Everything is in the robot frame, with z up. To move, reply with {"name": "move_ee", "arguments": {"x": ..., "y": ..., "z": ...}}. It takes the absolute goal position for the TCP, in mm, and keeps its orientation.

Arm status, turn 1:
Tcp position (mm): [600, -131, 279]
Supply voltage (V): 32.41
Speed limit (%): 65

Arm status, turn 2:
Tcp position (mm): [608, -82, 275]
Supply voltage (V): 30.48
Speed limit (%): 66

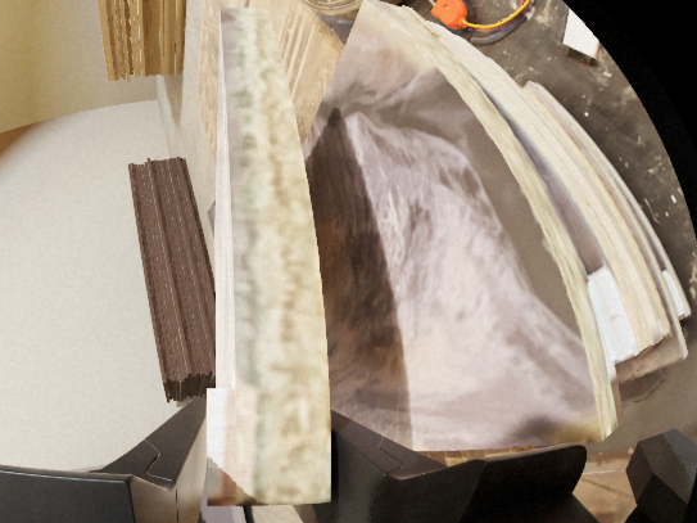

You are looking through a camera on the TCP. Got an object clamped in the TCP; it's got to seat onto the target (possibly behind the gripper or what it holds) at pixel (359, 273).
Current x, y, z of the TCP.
[608, -82, 275]
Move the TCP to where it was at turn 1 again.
{"name": "move_ee", "arguments": {"x": 600, "y": -131, "z": 279}}
